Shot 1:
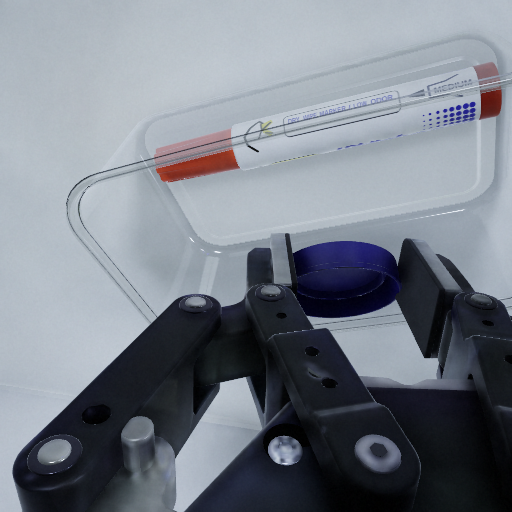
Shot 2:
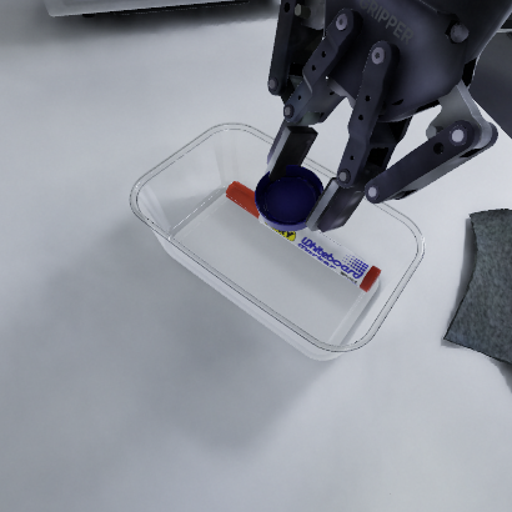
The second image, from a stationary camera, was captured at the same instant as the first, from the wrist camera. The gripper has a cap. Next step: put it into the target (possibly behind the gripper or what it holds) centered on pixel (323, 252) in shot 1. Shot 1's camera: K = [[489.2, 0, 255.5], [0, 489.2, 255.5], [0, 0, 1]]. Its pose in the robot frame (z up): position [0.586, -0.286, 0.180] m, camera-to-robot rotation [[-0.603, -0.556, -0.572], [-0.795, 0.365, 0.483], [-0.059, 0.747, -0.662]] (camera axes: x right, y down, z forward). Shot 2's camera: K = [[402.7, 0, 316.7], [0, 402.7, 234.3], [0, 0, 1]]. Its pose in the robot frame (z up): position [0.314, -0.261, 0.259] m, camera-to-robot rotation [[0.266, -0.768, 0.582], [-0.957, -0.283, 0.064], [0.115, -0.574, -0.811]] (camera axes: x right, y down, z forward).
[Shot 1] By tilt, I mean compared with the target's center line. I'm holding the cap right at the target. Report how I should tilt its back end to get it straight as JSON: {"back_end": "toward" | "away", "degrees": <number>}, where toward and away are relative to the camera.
{"back_end": "toward", "degrees": 13}
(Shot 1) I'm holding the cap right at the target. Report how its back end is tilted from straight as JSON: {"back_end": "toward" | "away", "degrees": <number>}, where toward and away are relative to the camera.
{"back_end": "away", "degrees": 13}
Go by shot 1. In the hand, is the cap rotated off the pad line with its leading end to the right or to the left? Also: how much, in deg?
left, 1 degree
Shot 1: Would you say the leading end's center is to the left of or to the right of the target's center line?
right
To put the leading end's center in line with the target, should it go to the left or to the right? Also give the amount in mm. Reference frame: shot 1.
left, 4 mm
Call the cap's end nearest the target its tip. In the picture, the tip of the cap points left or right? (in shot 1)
left
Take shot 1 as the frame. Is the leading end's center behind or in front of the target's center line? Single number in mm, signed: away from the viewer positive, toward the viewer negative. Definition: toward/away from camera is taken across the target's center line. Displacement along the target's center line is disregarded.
-5
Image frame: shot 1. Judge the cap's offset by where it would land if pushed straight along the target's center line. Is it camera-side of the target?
Yes.
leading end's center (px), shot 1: (336, 270)
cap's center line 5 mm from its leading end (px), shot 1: (337, 283)
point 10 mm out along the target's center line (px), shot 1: (324, 272)
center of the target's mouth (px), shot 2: (278, 215)
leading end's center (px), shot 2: (290, 201)
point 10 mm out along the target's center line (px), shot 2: (279, 205)
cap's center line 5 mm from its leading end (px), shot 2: (290, 197)
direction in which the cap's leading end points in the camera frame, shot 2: [0.02, 0.42, 0.91]
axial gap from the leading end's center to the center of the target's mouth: 14 mm
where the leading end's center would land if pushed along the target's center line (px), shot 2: (289, 215)
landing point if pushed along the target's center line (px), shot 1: (334, 242)
